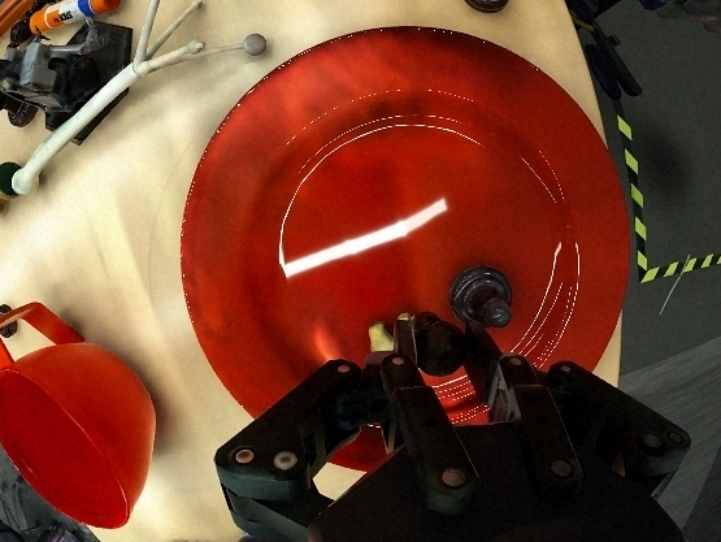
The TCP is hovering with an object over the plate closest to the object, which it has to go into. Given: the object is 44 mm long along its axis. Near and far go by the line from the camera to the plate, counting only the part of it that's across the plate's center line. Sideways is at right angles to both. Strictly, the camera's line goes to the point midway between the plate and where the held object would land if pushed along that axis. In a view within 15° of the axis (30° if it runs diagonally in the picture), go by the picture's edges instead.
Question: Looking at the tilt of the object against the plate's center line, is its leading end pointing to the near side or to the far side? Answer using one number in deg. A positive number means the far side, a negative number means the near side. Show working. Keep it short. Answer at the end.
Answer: Leading end at (426, 326)
30 mm back along its center line: (438, 346)
If it were straight, that would be at (436, 350)
The difference has a component of 2.2 px to the near side
At about 1.96 px/mm, that's 2.2 / 1.96 = 1.1 mm
Its rear end leans asin(1.1 / 30) = 2° that way, so its leading end points to the far side
Answer: 2
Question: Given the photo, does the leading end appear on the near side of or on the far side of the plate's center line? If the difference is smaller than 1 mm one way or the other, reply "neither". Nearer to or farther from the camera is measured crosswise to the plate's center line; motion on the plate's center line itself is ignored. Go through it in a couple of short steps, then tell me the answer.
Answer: Leading end at (426, 326), plate at (423, 269)
Gap along the axis ≈ 0.6 mm
Pushed straight in, it lands at (426, 325)
Its miss has a component of 52.0 px to the far side
Scale that way ≈ 1.83 px/mm
Offset = 52.0 / 1.83 = 28.4 mm
Answer: far side
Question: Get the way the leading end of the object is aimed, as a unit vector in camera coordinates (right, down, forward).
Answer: [-0.01, -0.28, 0.96]
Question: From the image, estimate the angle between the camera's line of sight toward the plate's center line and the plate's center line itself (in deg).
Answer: 15°
